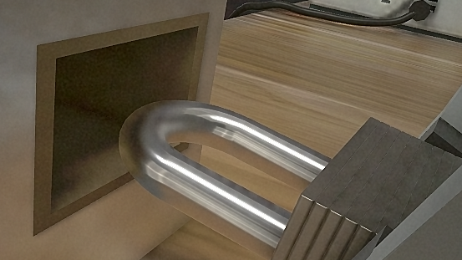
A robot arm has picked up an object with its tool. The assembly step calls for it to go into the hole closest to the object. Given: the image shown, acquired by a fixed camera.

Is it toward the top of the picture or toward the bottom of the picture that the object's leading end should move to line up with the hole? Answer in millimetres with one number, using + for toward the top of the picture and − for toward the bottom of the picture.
0.9
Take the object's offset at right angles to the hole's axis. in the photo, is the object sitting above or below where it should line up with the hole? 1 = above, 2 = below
2
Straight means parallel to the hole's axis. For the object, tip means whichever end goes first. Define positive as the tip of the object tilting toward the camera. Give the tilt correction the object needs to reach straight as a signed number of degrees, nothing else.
-4
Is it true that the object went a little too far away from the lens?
No
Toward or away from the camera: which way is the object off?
Toward the camera
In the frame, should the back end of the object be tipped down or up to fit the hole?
up
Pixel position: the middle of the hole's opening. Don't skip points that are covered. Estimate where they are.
[132, 110]
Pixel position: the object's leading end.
[135, 116]
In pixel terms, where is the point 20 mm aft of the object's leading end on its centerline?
[228, 165]
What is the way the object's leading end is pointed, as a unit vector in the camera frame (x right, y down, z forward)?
[-0.84, -0.47, 0.28]
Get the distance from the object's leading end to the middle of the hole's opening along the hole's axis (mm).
1.8
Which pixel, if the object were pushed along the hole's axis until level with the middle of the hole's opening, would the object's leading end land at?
[127, 113]
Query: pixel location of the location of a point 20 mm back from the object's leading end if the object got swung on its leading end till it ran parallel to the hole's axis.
[232, 150]
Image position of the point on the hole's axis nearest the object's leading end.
[140, 112]
